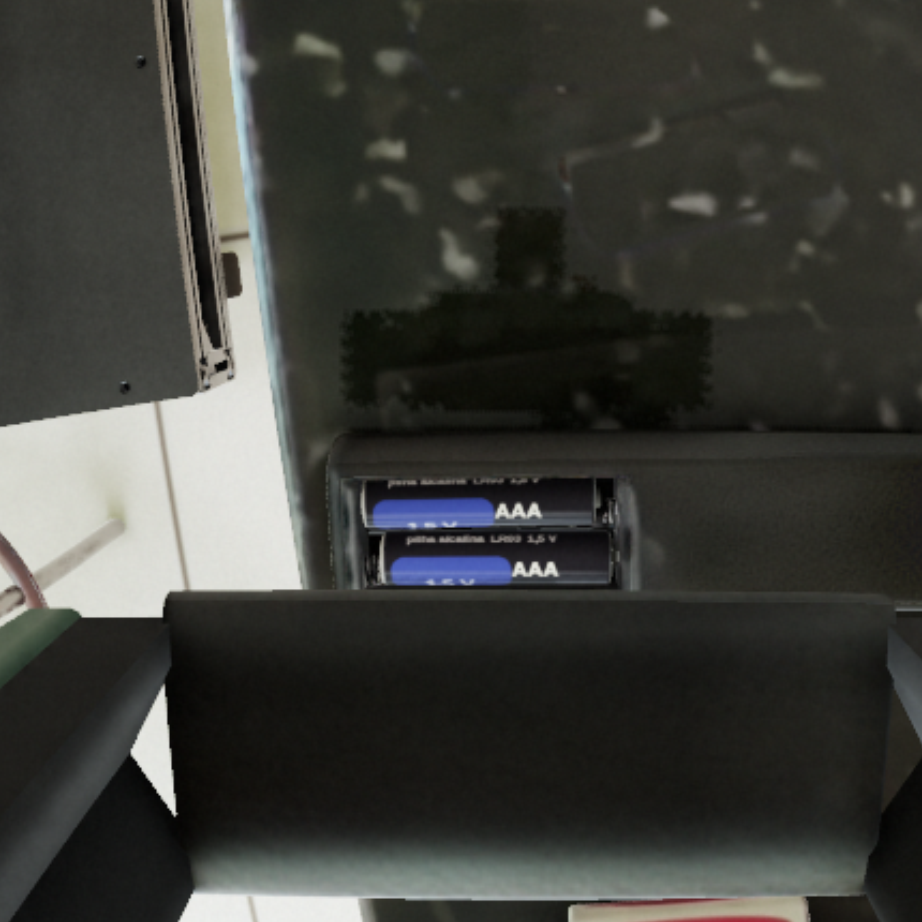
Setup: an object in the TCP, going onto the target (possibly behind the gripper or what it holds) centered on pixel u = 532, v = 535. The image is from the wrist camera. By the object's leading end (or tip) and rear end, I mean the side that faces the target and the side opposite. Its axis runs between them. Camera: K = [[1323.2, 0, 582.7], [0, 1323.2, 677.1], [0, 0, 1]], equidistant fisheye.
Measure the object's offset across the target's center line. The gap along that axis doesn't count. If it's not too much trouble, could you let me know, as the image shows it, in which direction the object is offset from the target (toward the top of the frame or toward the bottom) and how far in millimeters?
Toward the top of the frame, 14.8 mm
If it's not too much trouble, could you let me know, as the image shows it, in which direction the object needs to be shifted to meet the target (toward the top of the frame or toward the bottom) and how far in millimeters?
Toward the bottom of the frame, 14.8 mm
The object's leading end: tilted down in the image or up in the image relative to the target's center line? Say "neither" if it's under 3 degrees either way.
neither
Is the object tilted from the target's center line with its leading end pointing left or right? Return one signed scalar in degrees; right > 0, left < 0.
0.1
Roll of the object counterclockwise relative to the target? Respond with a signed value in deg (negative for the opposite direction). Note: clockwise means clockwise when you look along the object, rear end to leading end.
-0.9
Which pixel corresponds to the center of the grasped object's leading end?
[529, 747]
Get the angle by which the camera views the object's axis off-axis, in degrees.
20.4
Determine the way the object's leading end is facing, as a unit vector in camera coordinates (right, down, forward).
[-0.04, -0.30, 0.95]
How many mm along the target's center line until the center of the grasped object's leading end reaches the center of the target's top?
Can't tell exactly when looking along the axis: probably 125 to 150 mm. A side view would settle it.
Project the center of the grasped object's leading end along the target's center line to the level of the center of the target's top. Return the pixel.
[526, 456]
